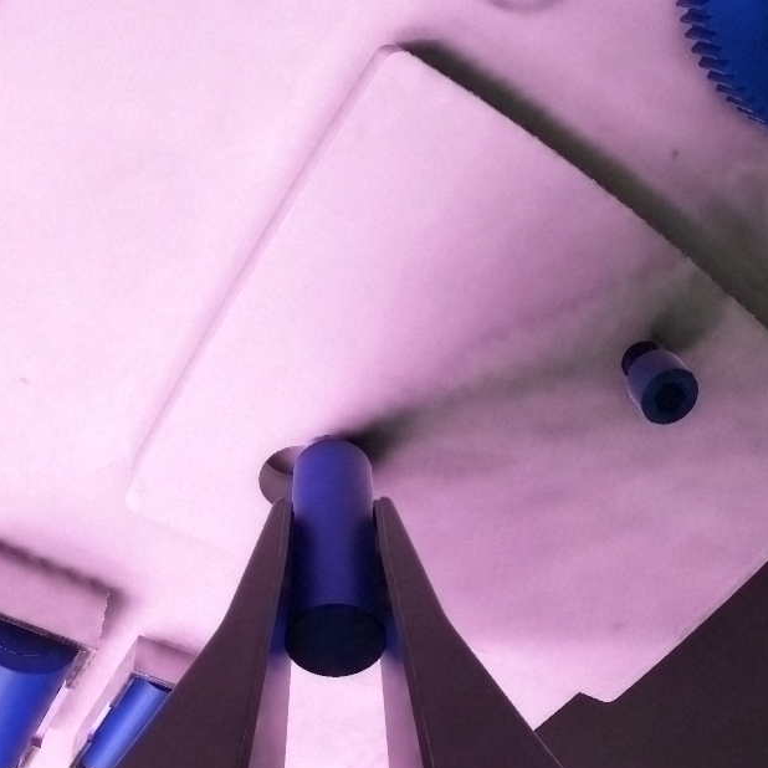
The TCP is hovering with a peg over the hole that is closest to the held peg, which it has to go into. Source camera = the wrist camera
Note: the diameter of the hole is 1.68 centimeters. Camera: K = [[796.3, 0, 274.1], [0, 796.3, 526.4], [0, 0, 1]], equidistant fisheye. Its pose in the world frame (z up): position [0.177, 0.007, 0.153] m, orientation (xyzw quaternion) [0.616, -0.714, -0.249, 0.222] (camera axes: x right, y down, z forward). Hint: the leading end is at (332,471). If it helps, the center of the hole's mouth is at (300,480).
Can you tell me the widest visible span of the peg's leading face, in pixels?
78 px
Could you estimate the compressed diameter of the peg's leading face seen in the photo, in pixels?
66 px
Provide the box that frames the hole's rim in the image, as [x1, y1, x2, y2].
[259, 445, 341, 512]
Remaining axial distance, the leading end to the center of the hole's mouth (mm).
2.7 mm
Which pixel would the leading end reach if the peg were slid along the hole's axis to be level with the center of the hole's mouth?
(331,464)
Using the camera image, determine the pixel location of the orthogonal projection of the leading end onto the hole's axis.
(300,488)
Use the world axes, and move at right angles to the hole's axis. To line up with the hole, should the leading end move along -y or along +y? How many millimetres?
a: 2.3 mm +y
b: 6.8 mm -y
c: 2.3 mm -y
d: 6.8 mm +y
d
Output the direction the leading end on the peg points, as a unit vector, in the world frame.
[-0.06, -0.05, -1.00]
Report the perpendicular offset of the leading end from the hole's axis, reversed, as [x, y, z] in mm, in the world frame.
[-3.1, 6.8, 0.0]
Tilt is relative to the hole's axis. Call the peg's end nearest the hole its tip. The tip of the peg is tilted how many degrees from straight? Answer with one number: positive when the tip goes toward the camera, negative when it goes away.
-3°
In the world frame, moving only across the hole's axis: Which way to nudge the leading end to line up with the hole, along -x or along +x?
-x
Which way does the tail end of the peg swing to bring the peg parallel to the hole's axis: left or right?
right
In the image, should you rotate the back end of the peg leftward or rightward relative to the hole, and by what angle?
Rightward, 3°
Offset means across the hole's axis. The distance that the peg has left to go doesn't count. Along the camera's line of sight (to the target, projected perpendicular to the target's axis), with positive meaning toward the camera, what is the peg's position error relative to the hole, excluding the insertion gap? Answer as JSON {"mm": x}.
{"mm": 3.3}
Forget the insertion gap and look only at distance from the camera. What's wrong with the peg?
Too close to the camera.
